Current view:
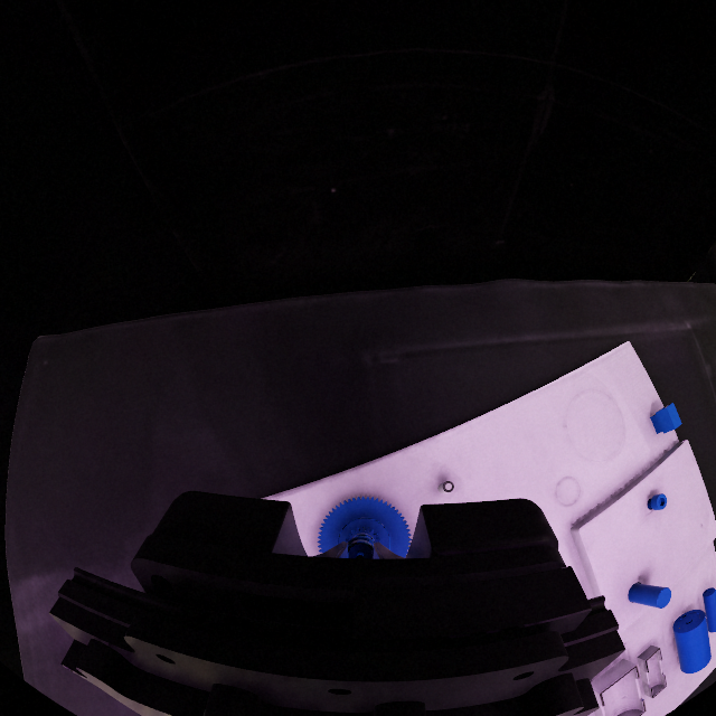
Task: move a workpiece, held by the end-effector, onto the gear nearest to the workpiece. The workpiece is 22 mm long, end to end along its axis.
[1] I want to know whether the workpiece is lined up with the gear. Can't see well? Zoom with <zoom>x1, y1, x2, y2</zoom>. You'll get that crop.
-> <zoom>290, 480, 410, 600</zoom>
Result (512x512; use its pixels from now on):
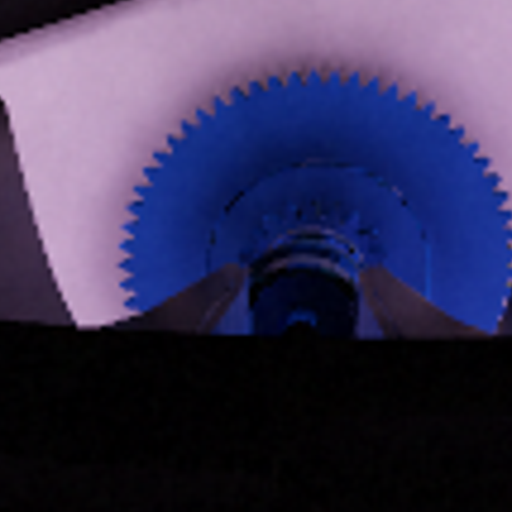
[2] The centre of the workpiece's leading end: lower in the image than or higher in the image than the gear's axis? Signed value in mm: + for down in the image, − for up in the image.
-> -2
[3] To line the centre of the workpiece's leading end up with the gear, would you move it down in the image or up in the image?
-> Down
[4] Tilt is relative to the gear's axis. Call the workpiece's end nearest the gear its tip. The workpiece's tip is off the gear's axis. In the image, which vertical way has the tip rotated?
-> Up
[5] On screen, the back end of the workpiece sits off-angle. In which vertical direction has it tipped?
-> Down
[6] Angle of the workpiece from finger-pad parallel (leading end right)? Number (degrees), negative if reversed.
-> 0.3
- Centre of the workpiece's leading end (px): (304, 298)
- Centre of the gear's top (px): (310, 286)
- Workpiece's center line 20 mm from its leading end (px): (301, 334)
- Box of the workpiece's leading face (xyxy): [240, 237, 369, 358]
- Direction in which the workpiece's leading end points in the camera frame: [0.03, 0.34, 0.94]
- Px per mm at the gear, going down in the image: 7.1
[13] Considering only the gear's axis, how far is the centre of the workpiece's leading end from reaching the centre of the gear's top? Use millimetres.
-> Unclear when looking along the axis: about 20 to 42 mm. A side view would help.
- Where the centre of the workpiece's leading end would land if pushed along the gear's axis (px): (311, 271)
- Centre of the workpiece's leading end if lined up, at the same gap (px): (303, 315)
